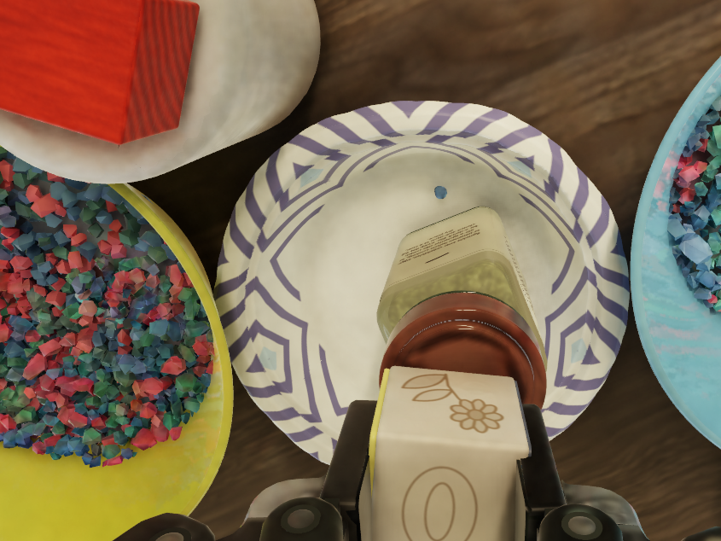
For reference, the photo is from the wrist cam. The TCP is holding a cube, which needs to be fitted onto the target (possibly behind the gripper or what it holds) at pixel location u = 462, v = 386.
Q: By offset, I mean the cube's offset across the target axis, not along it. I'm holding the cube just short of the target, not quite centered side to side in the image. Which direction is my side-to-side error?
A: Leftward.

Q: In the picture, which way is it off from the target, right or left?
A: left

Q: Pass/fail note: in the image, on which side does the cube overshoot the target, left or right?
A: Left

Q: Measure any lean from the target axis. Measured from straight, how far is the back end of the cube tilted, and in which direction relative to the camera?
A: 2°, toward the camera

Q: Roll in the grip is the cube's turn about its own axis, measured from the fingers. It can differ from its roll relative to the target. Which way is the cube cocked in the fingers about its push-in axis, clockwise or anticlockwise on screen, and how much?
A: clockwise, 5°

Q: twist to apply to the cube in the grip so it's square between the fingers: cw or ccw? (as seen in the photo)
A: ccw

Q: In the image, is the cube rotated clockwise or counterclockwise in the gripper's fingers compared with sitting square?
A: clockwise
